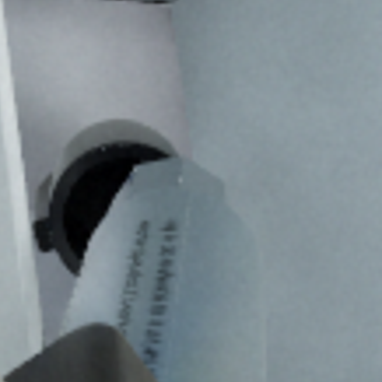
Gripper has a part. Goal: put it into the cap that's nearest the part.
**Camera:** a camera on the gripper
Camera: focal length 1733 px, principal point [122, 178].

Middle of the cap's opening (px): [124, 218]
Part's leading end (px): [172, 215]
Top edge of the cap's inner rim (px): [124, 156]
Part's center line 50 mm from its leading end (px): [151, 337]
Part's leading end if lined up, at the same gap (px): [129, 246]
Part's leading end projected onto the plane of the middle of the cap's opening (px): [163, 190]
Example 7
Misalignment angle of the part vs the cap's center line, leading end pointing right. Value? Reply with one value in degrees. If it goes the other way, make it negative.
5.9
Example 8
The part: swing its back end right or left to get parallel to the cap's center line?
Right
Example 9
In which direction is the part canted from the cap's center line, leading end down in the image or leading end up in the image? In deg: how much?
Up, 4.5°
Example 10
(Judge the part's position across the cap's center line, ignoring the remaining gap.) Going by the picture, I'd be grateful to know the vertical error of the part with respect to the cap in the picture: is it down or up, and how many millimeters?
Up, 4.1 mm
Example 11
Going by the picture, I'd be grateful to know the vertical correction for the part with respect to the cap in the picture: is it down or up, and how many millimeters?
Down, 4.1 mm
